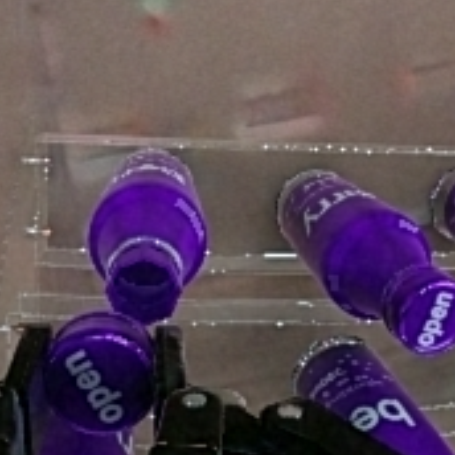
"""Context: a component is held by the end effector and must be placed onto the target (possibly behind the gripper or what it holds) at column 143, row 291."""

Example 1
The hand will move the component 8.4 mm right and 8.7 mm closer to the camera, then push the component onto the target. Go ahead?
Not yet. Swing the component's rear end 7° farther from the camera, pivoting on its leading end. Then make that move, and slide it straight on.

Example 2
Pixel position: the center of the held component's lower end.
[104, 362]

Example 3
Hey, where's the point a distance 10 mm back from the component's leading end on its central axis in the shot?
[101, 375]

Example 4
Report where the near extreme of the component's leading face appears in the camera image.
[111, 310]

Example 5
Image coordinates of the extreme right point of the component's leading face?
[159, 370]

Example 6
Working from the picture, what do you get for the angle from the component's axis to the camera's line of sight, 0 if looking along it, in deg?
19

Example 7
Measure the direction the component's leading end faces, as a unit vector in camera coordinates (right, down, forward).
[-0.04, 0.05, 1.00]

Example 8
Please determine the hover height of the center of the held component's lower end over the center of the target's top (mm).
36.2

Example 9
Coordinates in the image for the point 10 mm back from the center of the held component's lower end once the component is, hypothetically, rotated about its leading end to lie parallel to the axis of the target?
[100, 379]

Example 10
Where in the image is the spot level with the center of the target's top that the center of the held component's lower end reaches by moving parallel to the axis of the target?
[113, 313]
